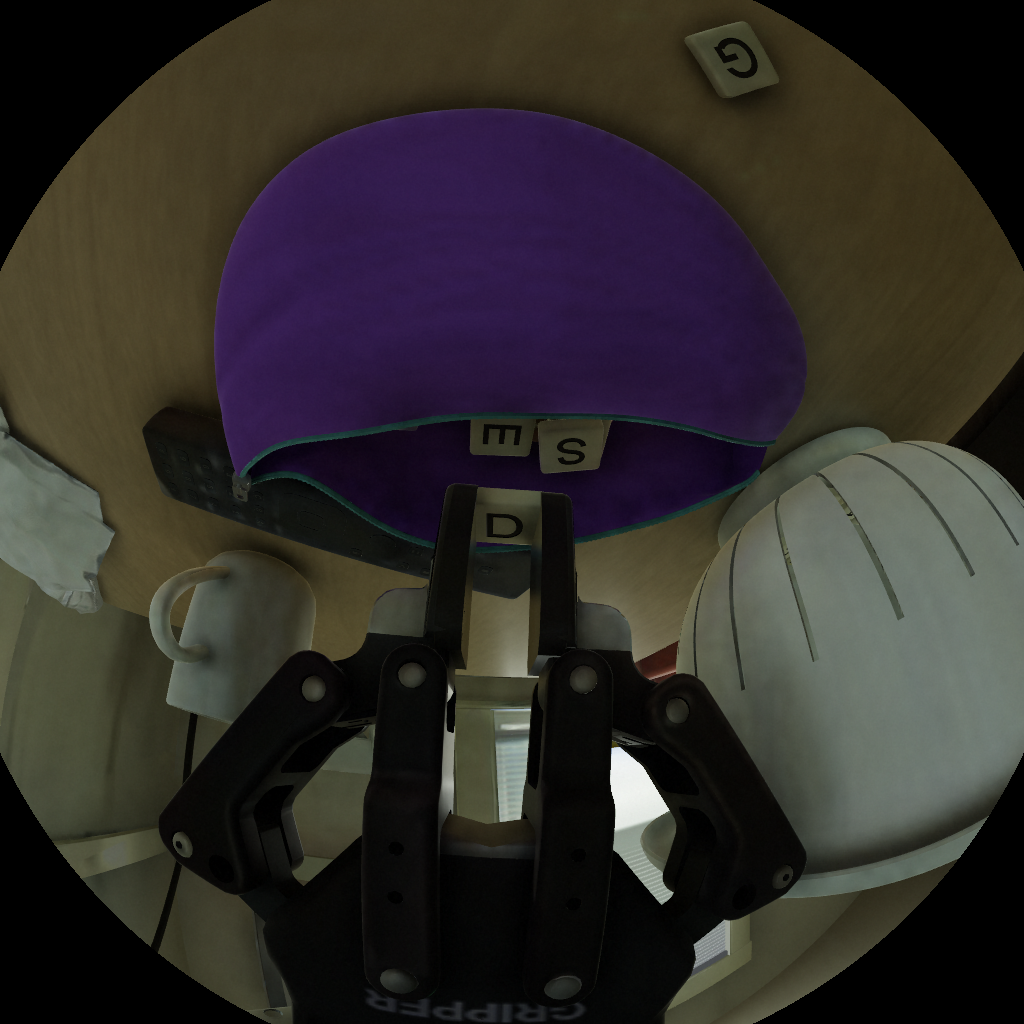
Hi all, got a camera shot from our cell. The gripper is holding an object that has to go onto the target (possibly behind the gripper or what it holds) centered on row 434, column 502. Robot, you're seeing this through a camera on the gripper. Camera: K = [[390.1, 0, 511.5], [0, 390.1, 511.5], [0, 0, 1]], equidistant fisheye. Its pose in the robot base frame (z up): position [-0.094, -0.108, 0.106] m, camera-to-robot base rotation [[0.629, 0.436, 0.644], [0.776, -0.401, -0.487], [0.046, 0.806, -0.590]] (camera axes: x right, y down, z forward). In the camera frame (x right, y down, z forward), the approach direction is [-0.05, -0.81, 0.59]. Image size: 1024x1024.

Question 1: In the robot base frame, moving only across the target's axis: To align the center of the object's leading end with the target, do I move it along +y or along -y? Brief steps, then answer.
Move right ≈ -0.2 mm, along [0.62, 0.79, 0.00]
Move to the far side ≈ -1.6 mm, along [0.79, -0.62, 0.00]
y: -0.2 × 0.79 + -1.6 × -0.62 = 0.8 mm
Answer: +y

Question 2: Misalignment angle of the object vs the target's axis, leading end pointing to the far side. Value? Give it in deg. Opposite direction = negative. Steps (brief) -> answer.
If it were straight, the object would be seen about 54° from end-on
It's seen about 55° from end-on
Its back end leans 55 - 54 = 1° to the far side, so its leading end points to the near side
Answer: -1

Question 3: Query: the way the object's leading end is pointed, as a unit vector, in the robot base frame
[0.03, 0.09, -1.00]

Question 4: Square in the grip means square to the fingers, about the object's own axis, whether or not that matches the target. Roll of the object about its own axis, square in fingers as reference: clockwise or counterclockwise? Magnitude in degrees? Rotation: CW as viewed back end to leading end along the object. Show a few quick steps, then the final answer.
Across its leading end, its midline runs from [469, 508] to [543, 512]
Square in the fingers, that would run from [469, 507] to [542, 513]
So it's rolled about 1° counterclockwise
Answer: counterclockwise, 1°

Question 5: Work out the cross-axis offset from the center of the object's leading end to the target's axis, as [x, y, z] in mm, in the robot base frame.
[-1.3, 0.8, 0.0]

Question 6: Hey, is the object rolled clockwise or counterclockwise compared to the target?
counterclockwise

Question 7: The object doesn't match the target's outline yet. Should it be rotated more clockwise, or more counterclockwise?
It should be rotated more clockwise.

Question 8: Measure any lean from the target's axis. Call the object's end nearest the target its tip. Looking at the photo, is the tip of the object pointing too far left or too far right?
It's pointing too far right.

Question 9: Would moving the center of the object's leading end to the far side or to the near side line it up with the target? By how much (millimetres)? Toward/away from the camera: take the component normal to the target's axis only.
near side, 1.6 mm

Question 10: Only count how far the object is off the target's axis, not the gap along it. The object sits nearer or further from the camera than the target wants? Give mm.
Further, 1.6 mm.

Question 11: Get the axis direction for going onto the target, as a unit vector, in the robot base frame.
[0.00, 0.00, -1.00]

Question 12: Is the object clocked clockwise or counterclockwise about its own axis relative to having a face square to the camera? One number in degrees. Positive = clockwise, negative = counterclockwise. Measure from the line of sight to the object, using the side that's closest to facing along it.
+1
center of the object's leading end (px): [506, 510]
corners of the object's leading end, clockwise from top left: [468, 485], [547, 490], [538, 532], [470, 527]
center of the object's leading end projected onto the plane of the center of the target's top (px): [502, 438]
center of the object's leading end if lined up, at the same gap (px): [505, 506]
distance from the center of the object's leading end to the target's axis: 1.6 mm
